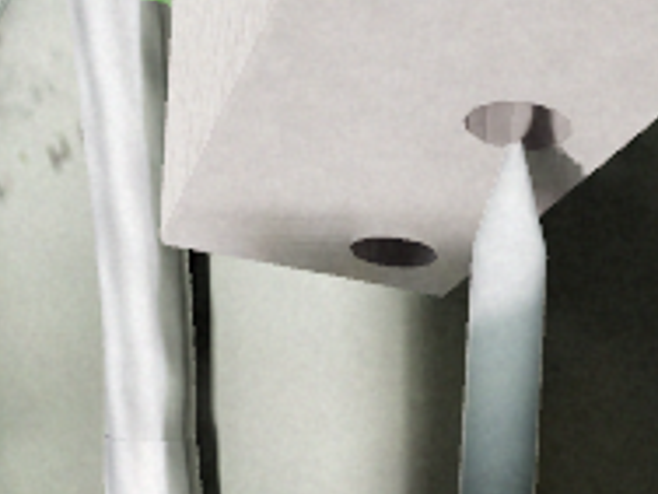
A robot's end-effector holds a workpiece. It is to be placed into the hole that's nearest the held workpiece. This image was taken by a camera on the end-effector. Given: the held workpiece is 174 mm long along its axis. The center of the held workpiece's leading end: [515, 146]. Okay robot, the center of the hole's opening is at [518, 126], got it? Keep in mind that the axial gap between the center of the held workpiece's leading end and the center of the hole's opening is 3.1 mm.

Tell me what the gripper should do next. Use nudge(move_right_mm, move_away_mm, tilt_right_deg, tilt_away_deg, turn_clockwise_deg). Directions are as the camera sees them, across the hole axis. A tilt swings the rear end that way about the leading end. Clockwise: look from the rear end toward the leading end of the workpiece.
nudge(0.2, 3.5, 0, 7, 0)
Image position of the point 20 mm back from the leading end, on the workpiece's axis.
[502, 413]
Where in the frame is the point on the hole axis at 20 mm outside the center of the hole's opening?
[508, 393]
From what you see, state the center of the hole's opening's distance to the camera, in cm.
11.1 cm
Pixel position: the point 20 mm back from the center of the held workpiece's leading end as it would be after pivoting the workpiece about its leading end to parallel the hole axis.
[504, 423]
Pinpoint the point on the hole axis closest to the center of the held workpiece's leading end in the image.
[516, 167]
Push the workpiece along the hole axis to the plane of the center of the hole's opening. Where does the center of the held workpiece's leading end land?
[516, 104]
